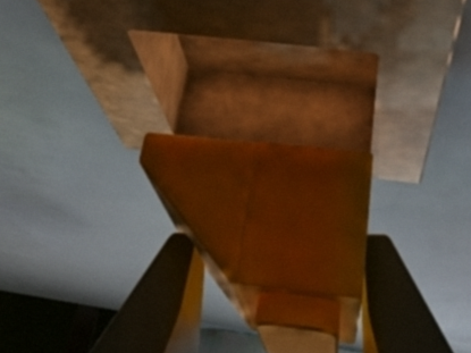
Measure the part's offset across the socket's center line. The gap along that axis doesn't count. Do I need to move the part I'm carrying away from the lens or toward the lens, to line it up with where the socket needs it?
I need to move it toward the lens.

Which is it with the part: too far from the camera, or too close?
Too far from the camera, 3 mm.

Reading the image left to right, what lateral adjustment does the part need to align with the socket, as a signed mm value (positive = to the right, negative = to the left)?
-3 mm

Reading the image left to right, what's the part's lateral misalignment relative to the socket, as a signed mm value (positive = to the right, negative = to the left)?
+3 mm

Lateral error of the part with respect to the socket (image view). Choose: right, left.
Right
